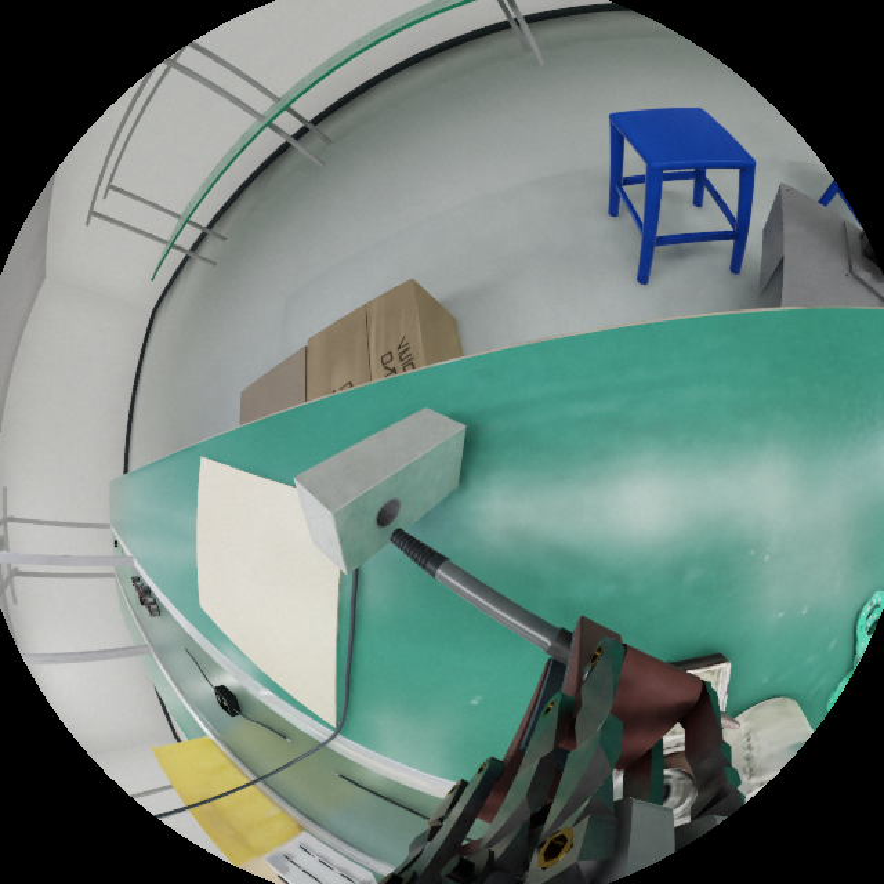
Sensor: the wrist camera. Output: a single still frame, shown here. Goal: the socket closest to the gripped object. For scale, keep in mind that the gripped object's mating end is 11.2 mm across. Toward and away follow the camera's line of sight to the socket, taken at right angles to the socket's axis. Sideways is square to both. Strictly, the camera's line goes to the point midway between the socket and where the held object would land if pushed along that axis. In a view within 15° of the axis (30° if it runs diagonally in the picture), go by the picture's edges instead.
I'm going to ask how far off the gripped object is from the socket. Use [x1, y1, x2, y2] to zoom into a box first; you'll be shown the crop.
[310, 490, 460, 640]
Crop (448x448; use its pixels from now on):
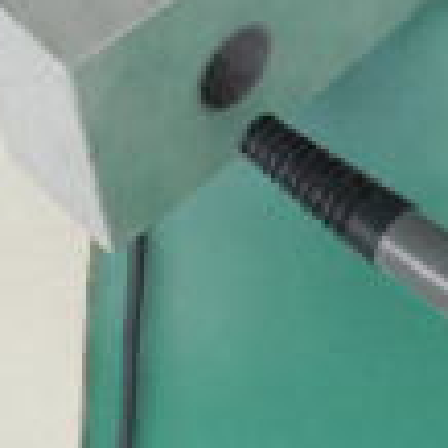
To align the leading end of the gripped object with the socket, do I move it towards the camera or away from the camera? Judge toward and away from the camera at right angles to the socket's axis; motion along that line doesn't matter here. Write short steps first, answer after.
Leading end at (253, 131), socket at (234, 69)
Gap along the axis ≈ 14.2 mm
Pushed straight in, it lands at (196, 88)
Its miss has a component of 19.9 px towards the camera
Scale that way ≈ 2.87 px/mm
Offset = 19.9 / 2.87 = 6.9 mm
Final answer: away
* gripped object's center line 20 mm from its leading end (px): (342, 197)
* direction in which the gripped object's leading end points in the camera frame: [-0.77, -0.40, 0.49]
